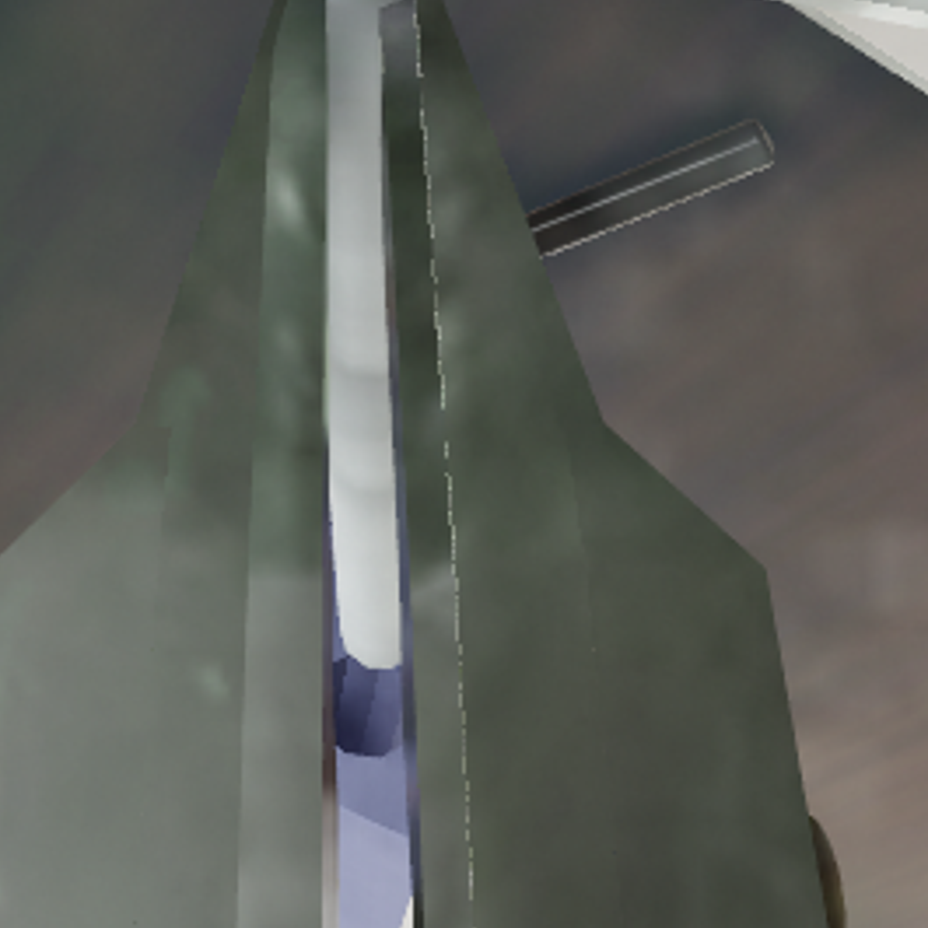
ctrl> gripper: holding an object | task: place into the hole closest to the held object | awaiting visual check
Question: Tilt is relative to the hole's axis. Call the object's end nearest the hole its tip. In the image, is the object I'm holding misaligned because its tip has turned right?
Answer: Yes
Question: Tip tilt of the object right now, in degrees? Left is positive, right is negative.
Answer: -7.9°
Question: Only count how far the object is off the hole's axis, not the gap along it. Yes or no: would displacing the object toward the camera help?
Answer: Yes
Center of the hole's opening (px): [364, 704]
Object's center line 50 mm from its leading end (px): [361, 196]
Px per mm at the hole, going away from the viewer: 10.9
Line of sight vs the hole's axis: 28.7°
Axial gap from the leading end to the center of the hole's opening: 8.2 mm
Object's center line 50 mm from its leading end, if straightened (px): [480, 195]
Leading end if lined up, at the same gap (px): [375, 654]
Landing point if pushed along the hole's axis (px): [368, 687]
